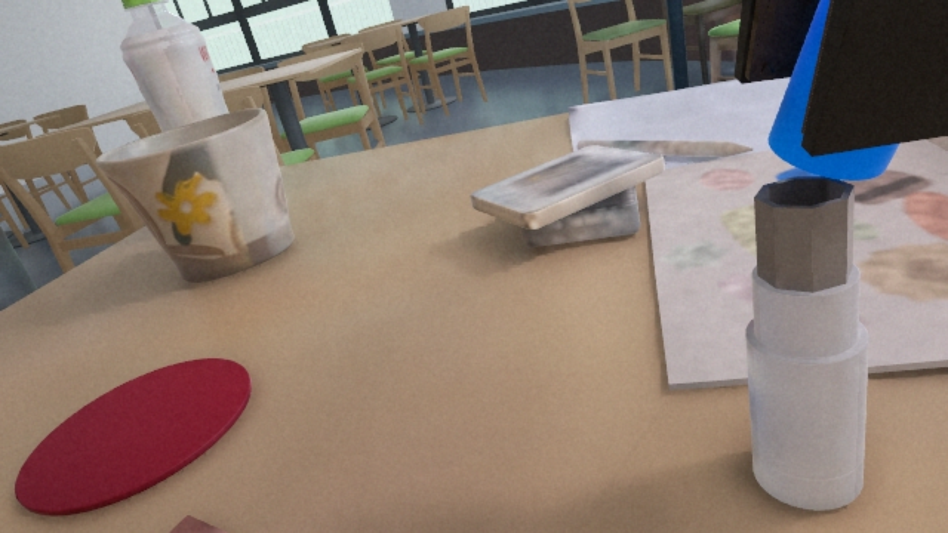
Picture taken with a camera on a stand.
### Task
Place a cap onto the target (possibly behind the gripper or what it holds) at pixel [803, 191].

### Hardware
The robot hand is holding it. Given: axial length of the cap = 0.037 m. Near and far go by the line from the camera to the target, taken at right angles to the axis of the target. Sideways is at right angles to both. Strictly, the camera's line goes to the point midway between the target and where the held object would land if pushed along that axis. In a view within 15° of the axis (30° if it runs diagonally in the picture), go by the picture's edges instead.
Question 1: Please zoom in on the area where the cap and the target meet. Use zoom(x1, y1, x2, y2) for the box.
zoom(700, 50, 940, 290)
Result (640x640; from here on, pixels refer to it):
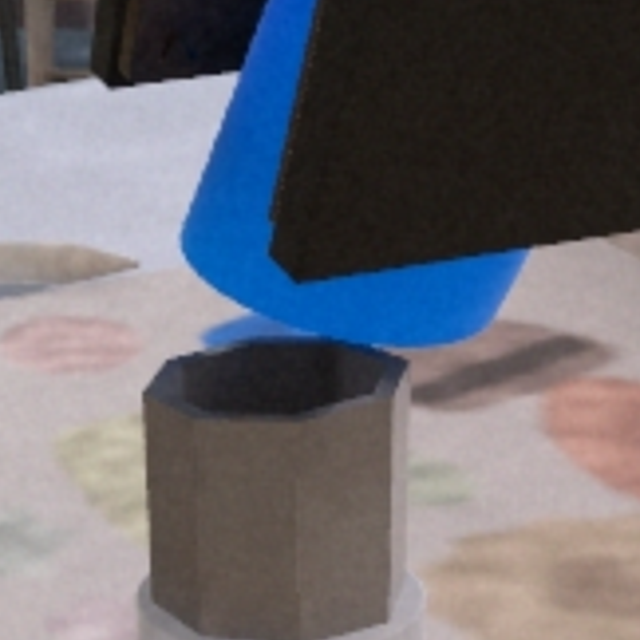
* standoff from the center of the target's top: 5 mm
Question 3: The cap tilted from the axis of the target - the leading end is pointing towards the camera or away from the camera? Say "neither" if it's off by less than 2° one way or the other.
away
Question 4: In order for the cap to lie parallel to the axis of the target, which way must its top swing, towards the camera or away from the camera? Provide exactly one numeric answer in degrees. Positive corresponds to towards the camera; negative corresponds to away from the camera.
-7
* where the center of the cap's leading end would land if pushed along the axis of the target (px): (332, 326)
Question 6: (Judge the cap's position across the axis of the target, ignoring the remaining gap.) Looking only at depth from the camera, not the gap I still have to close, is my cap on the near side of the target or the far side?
It's on the far side.
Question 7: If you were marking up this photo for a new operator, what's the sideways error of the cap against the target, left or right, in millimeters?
Right, 4 mm
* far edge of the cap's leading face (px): (337, 212)
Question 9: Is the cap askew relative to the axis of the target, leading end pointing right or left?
left
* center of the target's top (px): (273, 377)
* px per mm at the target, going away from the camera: 4.7
